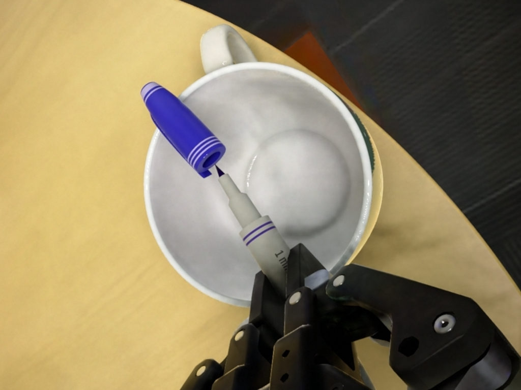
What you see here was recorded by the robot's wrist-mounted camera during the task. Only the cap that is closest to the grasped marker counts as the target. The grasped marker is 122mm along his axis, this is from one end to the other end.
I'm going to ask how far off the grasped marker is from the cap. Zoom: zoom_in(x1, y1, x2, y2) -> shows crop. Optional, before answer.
zoom_in(190, 120, 290, 220)
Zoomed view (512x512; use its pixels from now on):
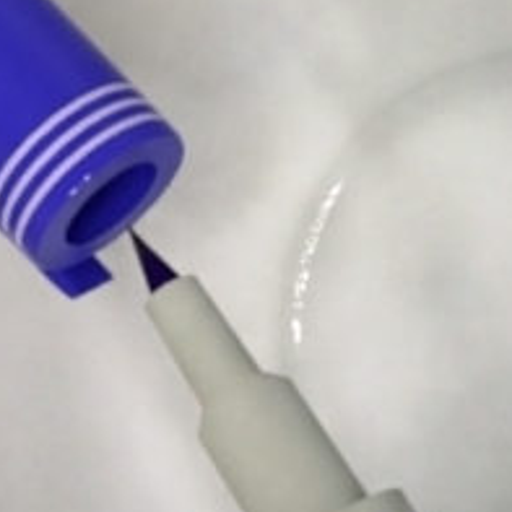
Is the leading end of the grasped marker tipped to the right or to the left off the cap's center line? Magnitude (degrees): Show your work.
Leading end at (125, 222)
30 mm back along its center line: (297, 491)
If it were straight, that would be at (338, 461)
The difference has a component of 50.7 px to the left
At about 11.21 px/mm, that's 50.7 / 11.21 = 4.5 mm
Its rear end leans asin(4.5 / 30) = 9° that way, so its leading end points to the right
Final answer: right, 9°
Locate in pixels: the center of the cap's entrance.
(111, 203)
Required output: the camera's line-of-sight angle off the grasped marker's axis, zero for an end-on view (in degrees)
71°
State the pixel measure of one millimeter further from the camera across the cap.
3.6
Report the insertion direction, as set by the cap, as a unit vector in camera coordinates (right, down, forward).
[-0.66, -0.72, 0.21]
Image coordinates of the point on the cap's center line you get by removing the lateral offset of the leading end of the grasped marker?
(130, 225)
